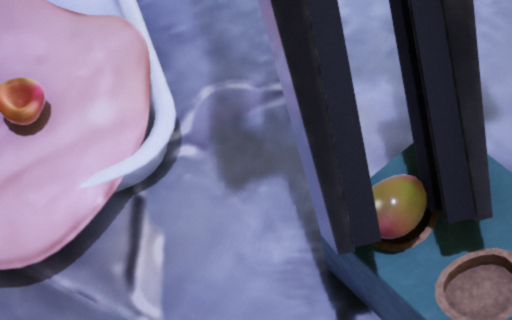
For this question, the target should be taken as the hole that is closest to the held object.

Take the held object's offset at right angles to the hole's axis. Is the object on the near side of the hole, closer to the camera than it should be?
Yes
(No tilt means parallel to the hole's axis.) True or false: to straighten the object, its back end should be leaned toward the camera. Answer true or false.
false
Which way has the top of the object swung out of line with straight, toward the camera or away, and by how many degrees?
Toward the camera, 6°
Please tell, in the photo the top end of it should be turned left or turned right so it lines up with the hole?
right
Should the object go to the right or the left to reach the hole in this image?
The right
